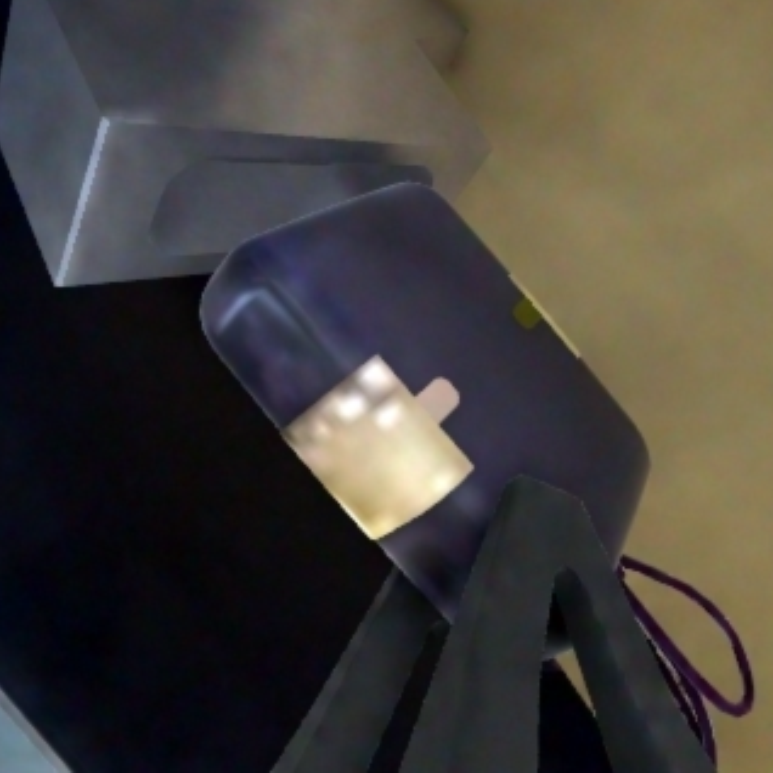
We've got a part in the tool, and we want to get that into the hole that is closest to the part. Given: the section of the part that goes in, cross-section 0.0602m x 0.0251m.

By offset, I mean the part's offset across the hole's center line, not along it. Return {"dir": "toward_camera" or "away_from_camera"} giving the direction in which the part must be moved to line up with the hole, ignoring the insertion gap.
{"dir": "away_from_camera"}
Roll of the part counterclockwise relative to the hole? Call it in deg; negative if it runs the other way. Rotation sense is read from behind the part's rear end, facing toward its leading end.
-3
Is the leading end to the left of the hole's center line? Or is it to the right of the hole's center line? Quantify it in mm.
Left, 1 mm
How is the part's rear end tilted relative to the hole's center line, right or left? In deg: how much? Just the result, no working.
Right, 10°
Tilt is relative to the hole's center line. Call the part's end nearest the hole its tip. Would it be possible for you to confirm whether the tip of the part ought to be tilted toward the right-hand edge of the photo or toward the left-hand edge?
It ought to be tilted toward the right-hand edge.
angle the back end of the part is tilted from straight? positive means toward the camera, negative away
-18°
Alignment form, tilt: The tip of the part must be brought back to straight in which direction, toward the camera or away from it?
The tip must be brought back 18° away from the camera.
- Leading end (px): [313, 224]
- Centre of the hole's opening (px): [310, 207]
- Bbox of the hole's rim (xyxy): [137, 154, 445, 258]
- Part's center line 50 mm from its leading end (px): [478, 419]
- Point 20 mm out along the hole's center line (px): [352, 279]
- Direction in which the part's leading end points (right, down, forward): [-0.64, -0.77, 0.00]
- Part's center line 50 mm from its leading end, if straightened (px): [440, 442]
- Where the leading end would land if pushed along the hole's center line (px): [293, 188]
